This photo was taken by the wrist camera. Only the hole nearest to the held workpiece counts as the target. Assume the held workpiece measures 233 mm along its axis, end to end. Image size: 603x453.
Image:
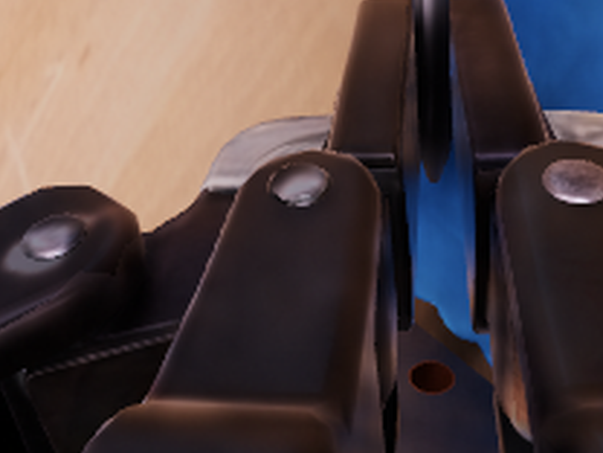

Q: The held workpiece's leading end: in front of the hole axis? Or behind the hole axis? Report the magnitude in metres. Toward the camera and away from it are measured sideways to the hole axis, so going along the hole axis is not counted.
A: 0.0020 m in front
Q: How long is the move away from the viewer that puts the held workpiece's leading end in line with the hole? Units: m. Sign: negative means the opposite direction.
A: 0.0020
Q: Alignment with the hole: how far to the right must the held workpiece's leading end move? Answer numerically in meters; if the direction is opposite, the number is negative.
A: 0.0002
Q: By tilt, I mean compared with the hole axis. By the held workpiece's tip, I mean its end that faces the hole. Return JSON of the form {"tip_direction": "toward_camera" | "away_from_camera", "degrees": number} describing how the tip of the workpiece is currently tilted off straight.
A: {"tip_direction": "away_from_camera", "degrees": 5}
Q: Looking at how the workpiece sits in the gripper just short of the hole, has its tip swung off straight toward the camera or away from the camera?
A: Its tip has swung 5° away from the camera.
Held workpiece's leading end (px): (434, 179)
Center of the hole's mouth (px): (431, 377)
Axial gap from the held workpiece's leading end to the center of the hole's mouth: 0.0318 m
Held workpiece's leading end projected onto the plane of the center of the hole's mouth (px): (429, 387)
